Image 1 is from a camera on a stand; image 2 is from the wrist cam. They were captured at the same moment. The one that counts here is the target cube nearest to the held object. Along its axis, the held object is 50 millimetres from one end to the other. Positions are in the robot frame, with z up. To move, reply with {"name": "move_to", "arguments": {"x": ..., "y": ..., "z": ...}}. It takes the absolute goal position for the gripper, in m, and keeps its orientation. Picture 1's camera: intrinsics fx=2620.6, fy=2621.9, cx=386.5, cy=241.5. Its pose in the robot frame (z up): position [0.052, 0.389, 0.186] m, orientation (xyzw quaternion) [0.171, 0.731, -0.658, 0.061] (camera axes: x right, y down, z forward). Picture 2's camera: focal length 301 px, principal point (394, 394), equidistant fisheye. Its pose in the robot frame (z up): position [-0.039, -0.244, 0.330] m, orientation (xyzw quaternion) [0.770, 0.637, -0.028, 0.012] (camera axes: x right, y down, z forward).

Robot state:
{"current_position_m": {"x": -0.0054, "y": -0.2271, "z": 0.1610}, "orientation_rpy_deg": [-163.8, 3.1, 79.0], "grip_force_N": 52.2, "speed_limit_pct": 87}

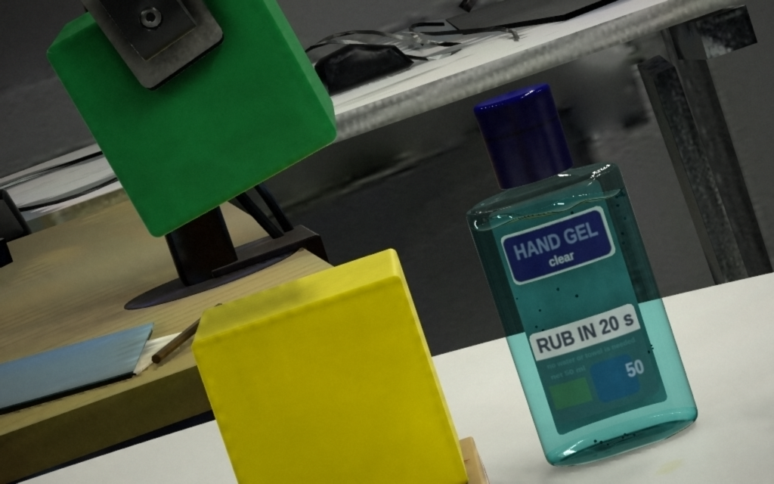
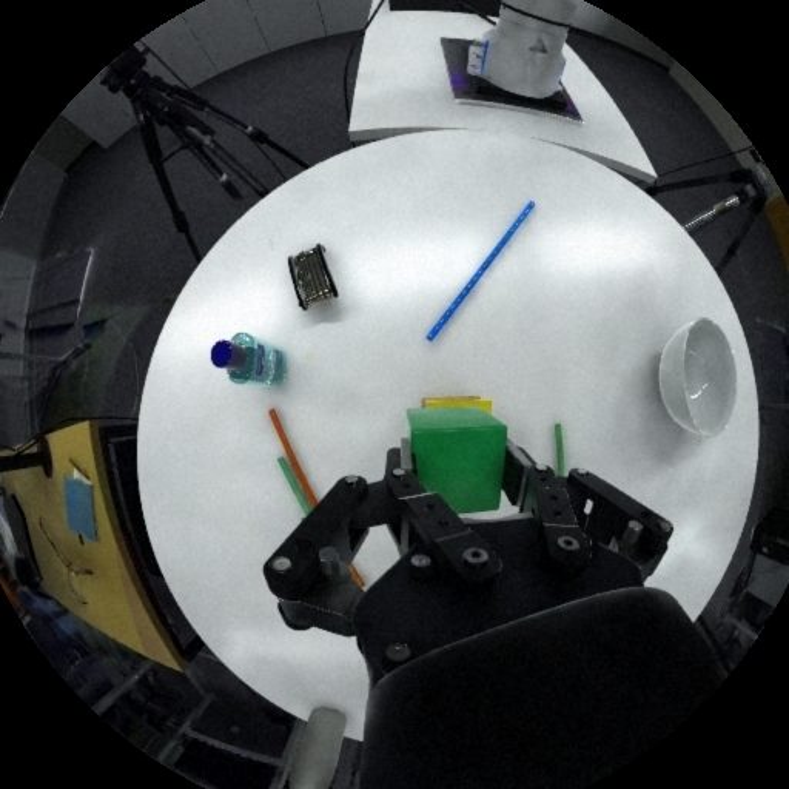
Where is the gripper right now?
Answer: {"x": -0.0054, "y": -0.2271, "z": 0.1610}
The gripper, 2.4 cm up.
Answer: {"name": "move_to", "arguments": {"x": -0.0054, "y": -0.2271, "z": 0.1850}}
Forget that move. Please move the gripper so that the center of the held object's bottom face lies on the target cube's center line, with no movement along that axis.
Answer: {"name": "move_to", "arguments": {"x": -0.0052, "y": -0.2101, "z": 0.1610}}
